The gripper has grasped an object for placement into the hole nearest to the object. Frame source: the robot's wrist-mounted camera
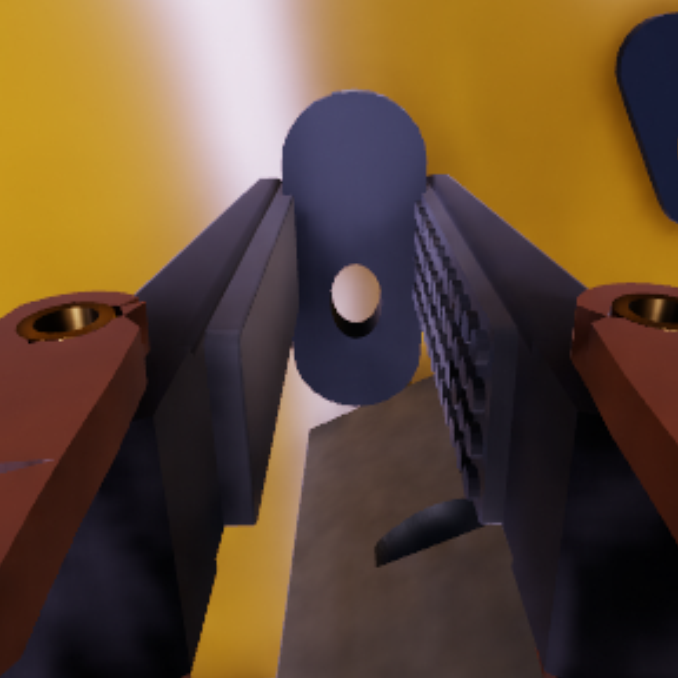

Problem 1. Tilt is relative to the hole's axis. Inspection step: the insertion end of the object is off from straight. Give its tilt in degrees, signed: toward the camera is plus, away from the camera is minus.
-10°
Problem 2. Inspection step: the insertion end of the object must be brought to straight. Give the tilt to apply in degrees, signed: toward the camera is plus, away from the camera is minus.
10°
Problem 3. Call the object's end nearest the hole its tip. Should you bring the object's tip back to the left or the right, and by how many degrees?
The right, 25°
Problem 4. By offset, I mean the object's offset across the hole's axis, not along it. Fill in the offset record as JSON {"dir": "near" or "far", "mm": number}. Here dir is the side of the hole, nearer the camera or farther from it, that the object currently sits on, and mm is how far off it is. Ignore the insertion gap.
{"dir": "near", "mm": 2.2}
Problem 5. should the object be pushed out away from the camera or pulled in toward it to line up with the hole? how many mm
pushed out away from the camera, 2.2 mm
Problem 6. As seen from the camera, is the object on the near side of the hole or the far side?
near
